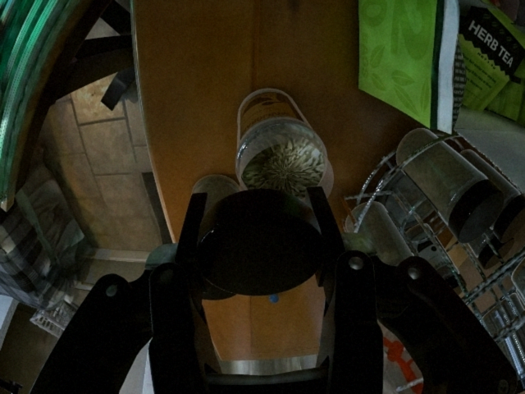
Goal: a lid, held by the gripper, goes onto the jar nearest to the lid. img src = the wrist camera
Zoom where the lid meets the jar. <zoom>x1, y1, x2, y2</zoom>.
<zoom>110, 110, 370, 370</zoom>
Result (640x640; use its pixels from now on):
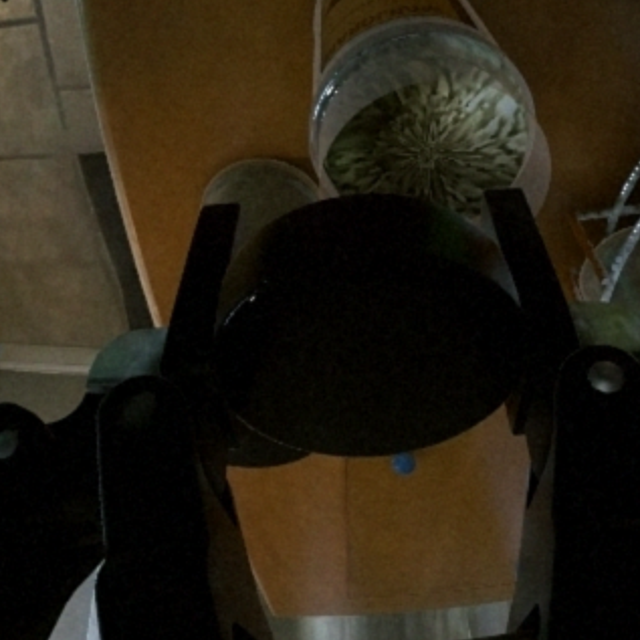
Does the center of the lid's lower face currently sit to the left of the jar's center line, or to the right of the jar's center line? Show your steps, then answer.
Leading end at (367, 313), jar at (428, 153)
Gap along the axis ≈ 30.0 mm
Pushed straight on, it lands at (356, 196)
Its miss has a component of 78.0 px to the left
Scale that way ≈ 5.38 px/mm
Offset = 78.0 / 5.38 = 14.5 mm
So: left
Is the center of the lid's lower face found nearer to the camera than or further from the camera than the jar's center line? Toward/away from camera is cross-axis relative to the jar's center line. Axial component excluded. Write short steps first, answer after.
Leading end at (367, 313), jar at (428, 153)
Gap along the axis ≈ 30.0 mm
Pushed straight on, it lands at (356, 196)
Its miss has a component of 30.5 px further from the camera
Scale that way ≈ 4.43 px/mm
Offset = 30.5 / 4.43 = 6.9 mm
So: further
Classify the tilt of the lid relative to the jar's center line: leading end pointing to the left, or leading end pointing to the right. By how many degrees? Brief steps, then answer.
Leading end at (367, 313)
10 mm back along its center line: (371, 364)
If it were straight, that would be at (371, 365)
The difference has a component of 0.2 px to the right
At about 7.14 px/mm, that's 0.2 / 7.14 = 0.0 mm
Its back end leans asin(0.0 / 10) = 0° that way
So: 0 deg
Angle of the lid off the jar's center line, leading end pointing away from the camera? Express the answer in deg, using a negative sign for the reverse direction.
1
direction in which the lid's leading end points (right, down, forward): [-0.07, -0.59, 0.80]
